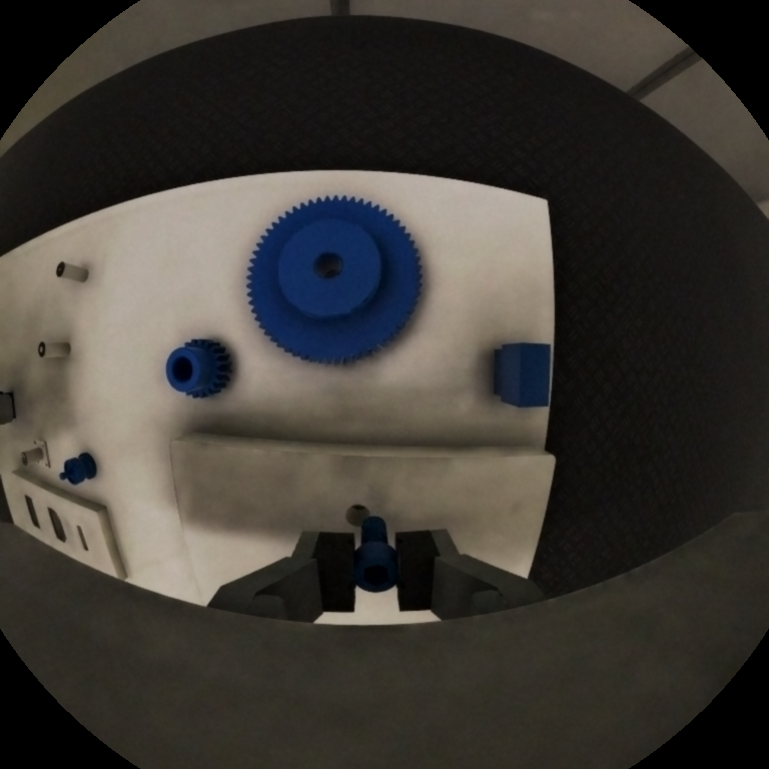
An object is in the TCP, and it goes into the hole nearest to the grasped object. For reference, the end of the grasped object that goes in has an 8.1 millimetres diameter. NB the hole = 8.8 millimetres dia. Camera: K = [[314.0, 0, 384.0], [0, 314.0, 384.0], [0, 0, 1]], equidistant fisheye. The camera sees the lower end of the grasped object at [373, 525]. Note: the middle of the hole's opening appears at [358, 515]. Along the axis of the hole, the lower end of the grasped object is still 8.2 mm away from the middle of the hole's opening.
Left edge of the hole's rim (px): [345, 515]
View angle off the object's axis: 29 degrees
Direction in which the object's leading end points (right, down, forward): [-0.05, -0.06, 1.00]
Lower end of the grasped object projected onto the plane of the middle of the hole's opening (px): [373, 514]
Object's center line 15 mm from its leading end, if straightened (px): [374, 550]
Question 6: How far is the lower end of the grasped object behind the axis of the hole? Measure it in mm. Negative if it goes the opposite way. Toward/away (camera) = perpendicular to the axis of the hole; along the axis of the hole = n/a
-1
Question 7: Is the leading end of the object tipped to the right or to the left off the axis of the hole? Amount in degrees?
0 degrees
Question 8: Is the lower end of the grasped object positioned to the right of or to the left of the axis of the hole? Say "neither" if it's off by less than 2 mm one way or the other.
Right
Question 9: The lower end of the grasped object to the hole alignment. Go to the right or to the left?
Left
